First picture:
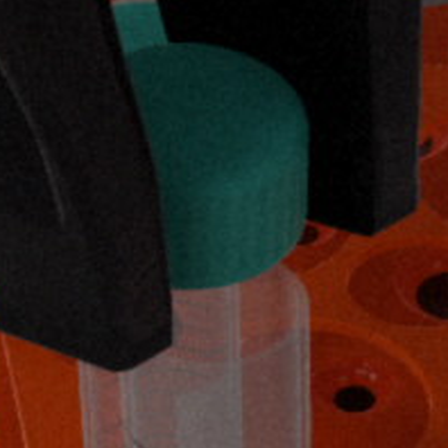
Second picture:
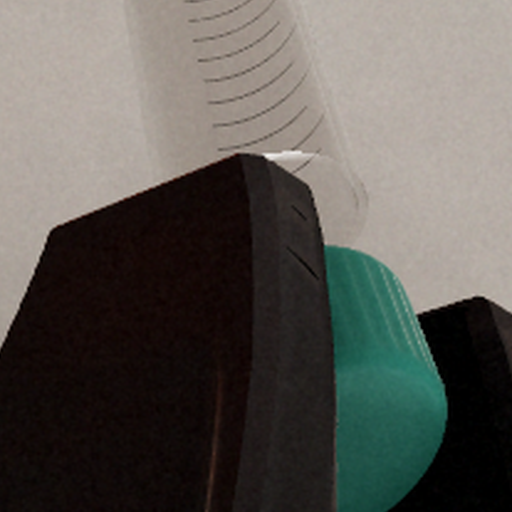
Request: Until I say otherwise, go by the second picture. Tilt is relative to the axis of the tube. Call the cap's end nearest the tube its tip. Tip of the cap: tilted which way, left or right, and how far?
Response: 5° to the left

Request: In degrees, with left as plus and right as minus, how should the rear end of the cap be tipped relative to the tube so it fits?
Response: +5°

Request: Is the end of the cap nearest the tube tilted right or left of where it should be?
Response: left

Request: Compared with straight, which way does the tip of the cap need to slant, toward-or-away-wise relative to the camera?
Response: Toward the camera

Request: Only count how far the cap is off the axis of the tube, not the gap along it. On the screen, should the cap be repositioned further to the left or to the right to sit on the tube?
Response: It should be repositioned further to the right.

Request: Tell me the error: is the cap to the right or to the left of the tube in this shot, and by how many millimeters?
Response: To the left, 2 millimeters

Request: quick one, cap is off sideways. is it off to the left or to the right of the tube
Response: to the left

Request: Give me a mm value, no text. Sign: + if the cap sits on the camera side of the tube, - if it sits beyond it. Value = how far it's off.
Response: -2
